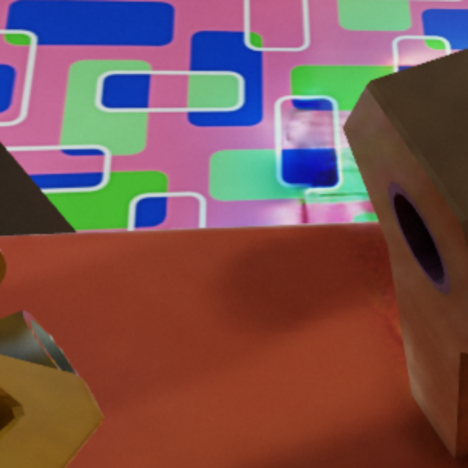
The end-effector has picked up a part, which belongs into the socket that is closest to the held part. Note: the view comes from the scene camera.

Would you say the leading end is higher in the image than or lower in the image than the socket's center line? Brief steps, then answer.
Leading end at (55, 352), socket at (419, 240)
Gap along the axis ≈ 33.0 mm
Pushed straight in, it lands at (402, 209)
Its miss has a component of 34.5 px up in the image
Scale that way ≈ 10.35 px/mm
Offset = 34.5 / 10.35 = 3.3 mm
So: Higher
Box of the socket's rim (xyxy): [393, 192, 444, 285]
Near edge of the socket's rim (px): (431, 236)
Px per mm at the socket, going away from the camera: 2.4
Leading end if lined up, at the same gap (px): (80, 387)
